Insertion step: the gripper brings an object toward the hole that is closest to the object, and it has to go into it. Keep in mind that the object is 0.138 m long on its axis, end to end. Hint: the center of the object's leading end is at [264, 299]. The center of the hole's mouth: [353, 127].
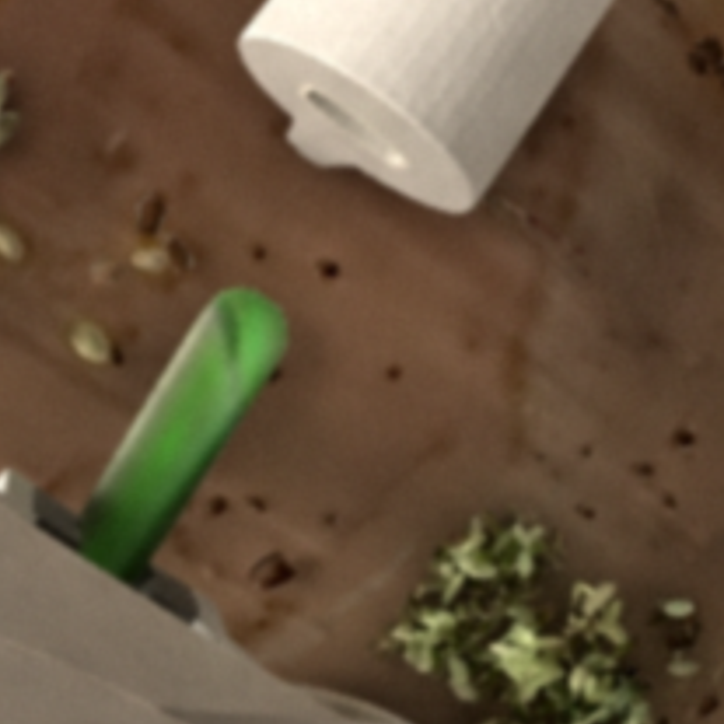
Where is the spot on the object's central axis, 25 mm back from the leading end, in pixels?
[184, 422]
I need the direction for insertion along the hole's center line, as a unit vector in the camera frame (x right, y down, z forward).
[0.59, -0.81, 0.00]
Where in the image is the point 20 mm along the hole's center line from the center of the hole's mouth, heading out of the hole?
[287, 217]
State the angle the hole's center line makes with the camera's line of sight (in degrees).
76
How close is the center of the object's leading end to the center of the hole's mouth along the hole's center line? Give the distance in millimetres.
34 mm
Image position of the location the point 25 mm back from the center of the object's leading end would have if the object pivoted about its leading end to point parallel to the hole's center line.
[178, 416]
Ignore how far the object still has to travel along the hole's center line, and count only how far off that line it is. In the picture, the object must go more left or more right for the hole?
More left
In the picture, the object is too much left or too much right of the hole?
Too much right
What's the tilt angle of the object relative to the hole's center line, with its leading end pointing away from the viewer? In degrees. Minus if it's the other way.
9
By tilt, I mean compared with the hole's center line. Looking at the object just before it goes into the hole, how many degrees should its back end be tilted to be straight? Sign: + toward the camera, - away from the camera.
-9°
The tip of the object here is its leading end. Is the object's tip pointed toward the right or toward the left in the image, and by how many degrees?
Toward the left, 3°
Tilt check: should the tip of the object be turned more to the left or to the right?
right
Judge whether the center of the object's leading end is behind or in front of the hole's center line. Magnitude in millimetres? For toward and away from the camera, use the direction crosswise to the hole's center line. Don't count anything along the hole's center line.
Unclear from this view: somewhere between 4 mm in front and 7 mm behind. A closer look or another angle would help.
